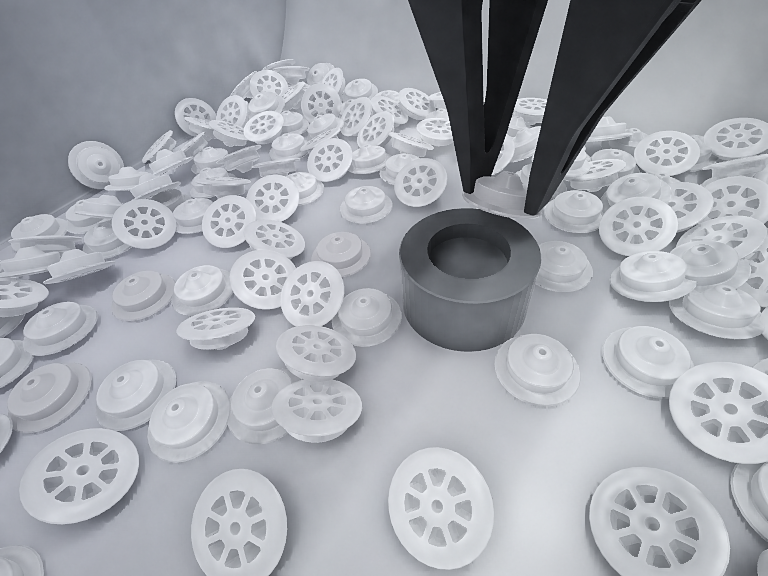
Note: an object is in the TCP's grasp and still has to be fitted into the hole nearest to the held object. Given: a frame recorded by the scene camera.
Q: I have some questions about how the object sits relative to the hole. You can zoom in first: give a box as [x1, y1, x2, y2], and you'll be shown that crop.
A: [370, 90, 630, 350]
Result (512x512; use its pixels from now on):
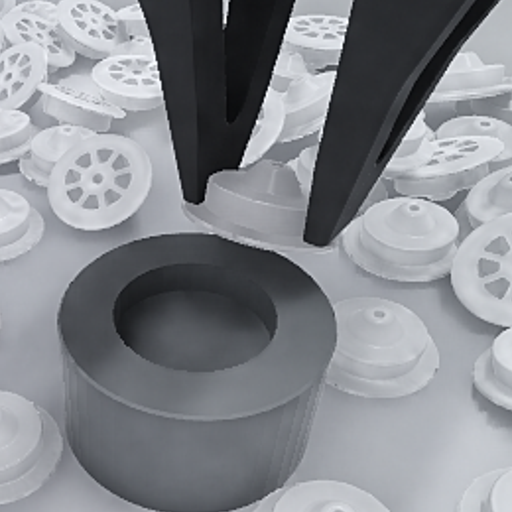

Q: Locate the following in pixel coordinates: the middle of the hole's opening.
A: (193, 313)

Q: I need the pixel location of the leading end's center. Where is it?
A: (256, 228)

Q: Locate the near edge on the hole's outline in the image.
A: (184, 371)

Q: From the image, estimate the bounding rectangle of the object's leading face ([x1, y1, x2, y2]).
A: [179, 202, 336, 259]

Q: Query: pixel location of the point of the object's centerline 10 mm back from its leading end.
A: (274, 173)

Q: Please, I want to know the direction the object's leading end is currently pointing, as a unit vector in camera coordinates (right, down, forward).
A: [-0.16, 0.85, 0.50]

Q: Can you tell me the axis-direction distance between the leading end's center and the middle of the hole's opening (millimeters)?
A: 10.8 mm

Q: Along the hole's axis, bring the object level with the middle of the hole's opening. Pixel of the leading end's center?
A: (249, 275)

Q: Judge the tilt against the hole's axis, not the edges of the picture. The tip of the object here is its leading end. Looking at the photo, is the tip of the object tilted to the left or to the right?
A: To the left.

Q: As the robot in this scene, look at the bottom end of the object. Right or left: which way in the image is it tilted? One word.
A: left

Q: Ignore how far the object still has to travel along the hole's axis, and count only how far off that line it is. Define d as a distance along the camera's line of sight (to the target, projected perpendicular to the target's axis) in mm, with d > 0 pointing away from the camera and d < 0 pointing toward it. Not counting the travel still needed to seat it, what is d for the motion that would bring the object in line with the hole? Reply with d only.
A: -12.5

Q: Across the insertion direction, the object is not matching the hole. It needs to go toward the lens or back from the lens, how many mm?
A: Toward the lens, 12.5 mm.

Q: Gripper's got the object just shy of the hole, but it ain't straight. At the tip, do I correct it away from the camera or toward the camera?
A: Away
